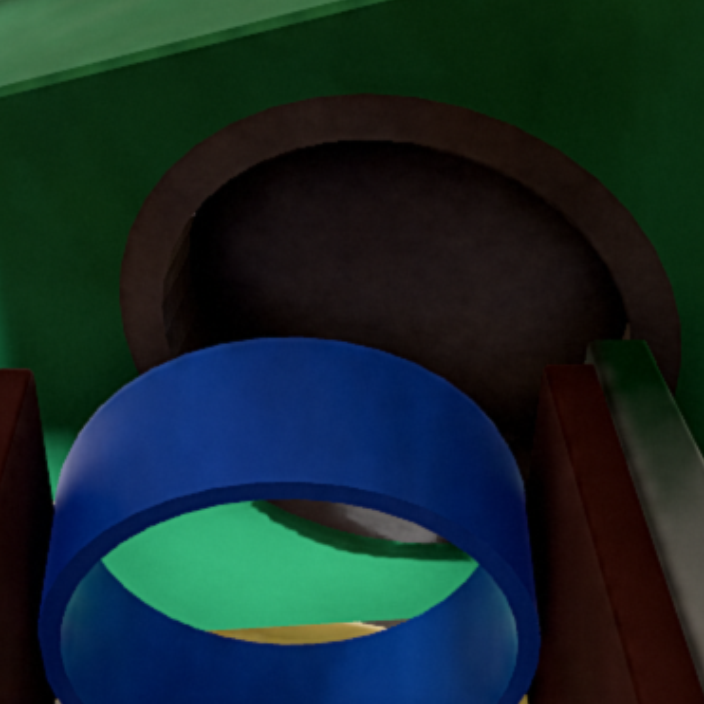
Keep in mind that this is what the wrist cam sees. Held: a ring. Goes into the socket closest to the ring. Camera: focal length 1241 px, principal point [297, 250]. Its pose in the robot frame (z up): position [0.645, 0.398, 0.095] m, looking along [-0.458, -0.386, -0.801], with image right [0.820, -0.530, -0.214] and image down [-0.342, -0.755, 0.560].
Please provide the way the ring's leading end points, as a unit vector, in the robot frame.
[-0.17, 0.12, -0.98]
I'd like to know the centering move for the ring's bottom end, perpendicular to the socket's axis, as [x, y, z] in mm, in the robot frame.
[7.9, 3.2, 0.0]
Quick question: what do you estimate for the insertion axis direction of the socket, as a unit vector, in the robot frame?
[0.00, 0.00, -1.00]
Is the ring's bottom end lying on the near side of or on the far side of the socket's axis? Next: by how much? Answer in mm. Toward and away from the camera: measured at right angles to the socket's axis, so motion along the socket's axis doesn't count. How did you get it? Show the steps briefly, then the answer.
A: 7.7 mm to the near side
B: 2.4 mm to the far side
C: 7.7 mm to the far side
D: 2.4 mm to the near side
Leading end at [290, 512], socket at [387, 345]
Gap along the axis ≈ 11.5 mm
Pushed straight in, it lands at [322, 406]
Its miss has a component of 75.6 px to the far side
Scale that way ≈ 9.77 px/mm
Offset = 75.6 / 9.77 = 7.7 mm
Answer: C
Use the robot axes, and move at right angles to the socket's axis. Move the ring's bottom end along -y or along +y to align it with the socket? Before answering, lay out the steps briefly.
Move right ≈ 3.6 mm, along [0.73, -0.68, 0.00]
Move to the far side ≈ -7.7 mm, along [-0.68, -0.73, 0.00]
y: 3.6 × -0.68 + -7.7 × -0.73 = 3.2 mm
Answer: +y
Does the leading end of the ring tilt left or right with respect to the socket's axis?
Left
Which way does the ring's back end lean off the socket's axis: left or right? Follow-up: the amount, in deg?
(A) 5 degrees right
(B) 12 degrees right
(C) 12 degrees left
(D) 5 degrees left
B
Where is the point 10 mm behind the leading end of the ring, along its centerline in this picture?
[289, 629]
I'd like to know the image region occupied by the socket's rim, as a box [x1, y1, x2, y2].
[163, 141, 629, 514]
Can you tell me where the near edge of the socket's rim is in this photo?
[445, 149]
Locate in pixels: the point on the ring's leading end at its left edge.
[58, 482]
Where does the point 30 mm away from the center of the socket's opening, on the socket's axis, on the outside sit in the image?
[303, 681]
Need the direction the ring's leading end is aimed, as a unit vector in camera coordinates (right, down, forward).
[0.01, -0.58, 0.81]
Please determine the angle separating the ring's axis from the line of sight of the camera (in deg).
48 degrees
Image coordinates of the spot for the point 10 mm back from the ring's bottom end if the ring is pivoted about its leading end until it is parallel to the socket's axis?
[257, 625]
